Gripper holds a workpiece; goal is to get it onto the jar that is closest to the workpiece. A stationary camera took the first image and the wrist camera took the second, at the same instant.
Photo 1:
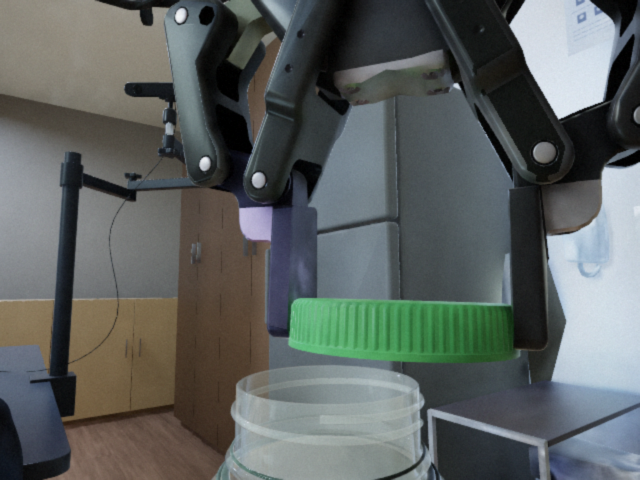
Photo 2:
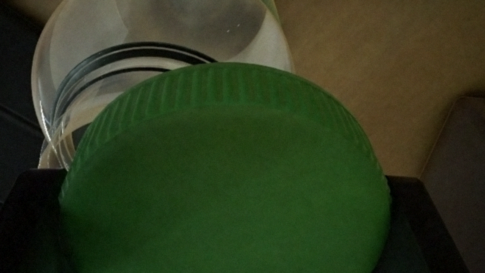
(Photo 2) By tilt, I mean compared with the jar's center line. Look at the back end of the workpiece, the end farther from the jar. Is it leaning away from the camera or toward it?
Toward it

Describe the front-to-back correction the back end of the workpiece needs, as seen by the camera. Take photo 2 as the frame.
Leaning away from the camera

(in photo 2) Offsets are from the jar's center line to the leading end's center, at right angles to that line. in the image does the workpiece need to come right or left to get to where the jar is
left

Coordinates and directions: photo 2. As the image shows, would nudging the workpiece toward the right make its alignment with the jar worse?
Yes

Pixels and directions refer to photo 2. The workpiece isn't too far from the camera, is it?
No, it isn't.
